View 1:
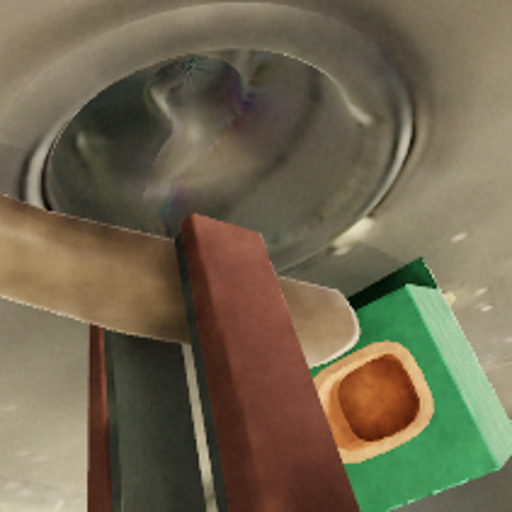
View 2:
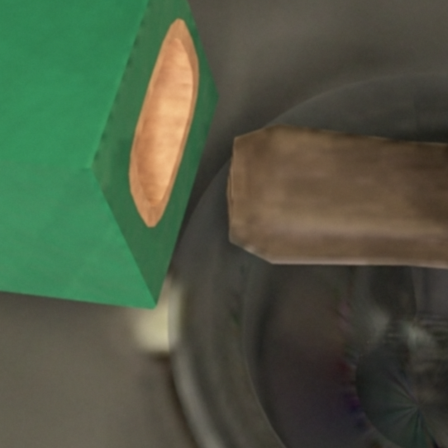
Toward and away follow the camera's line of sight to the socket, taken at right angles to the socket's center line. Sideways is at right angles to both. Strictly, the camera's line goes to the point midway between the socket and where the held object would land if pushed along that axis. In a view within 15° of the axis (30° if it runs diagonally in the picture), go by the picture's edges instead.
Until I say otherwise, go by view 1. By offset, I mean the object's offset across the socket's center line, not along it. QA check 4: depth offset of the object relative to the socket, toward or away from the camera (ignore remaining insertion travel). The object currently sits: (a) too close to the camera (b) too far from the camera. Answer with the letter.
b
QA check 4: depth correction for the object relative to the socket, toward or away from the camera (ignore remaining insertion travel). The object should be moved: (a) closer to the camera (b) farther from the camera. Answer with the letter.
a
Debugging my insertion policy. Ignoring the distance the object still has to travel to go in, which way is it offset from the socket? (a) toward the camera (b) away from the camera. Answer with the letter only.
b
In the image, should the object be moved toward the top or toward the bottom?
Bottom
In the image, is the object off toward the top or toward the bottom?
Top
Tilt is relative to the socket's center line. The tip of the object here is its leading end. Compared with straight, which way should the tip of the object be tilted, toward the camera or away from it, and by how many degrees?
Away from the camera, 13.7°
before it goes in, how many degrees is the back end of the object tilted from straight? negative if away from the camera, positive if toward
-13.7°
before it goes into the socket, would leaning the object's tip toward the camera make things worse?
yes
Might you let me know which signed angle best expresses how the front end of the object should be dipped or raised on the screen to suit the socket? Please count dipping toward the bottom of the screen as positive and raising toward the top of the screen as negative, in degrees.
-11.8°
